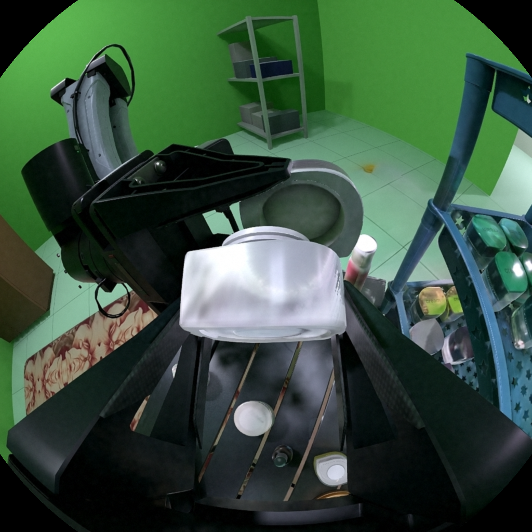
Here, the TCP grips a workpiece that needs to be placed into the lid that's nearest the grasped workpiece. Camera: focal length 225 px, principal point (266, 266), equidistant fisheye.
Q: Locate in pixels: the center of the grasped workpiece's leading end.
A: (266, 251)
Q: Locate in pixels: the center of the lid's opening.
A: (302, 222)
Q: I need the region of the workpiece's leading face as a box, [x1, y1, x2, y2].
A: [221, 226, 312, 269]
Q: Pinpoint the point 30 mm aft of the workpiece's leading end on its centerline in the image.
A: (267, 328)
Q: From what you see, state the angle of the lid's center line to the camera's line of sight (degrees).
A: 35°
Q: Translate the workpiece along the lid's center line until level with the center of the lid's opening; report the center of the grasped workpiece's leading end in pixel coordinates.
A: (270, 225)
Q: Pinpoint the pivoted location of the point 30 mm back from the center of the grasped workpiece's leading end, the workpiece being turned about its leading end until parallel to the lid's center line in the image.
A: (257, 318)
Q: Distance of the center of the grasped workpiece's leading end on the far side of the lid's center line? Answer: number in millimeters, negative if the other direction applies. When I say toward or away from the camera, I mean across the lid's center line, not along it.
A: 3
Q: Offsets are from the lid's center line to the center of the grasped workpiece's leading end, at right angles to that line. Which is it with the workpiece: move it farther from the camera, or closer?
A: Move it closer to the camera, 3 mm.
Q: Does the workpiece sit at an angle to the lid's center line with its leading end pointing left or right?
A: left
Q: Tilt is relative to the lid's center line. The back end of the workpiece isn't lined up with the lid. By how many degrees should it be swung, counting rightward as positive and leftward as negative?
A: -5°
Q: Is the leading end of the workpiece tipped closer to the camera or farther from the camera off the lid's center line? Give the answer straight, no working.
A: closer
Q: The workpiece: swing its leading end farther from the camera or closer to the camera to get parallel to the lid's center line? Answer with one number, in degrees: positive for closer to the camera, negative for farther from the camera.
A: -20
